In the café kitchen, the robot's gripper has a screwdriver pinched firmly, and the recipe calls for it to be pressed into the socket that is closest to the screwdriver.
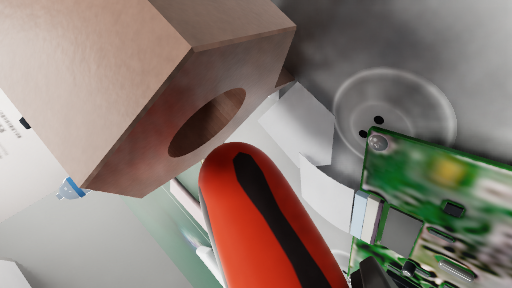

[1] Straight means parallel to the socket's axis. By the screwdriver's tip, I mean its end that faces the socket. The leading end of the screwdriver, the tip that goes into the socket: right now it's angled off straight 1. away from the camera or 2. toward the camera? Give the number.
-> 1

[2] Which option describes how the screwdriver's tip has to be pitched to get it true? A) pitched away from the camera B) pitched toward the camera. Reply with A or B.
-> B

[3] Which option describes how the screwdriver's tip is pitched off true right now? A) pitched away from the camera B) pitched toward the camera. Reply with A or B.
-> A

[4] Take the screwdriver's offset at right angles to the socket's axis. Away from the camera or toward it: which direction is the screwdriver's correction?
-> Toward the camera.

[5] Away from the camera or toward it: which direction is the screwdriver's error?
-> Away from the camera.

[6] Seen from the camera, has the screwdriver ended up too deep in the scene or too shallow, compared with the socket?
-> Too deep

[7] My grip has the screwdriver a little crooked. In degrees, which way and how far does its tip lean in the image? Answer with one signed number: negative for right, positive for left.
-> -13°

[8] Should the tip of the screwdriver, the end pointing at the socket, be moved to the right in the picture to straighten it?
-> No
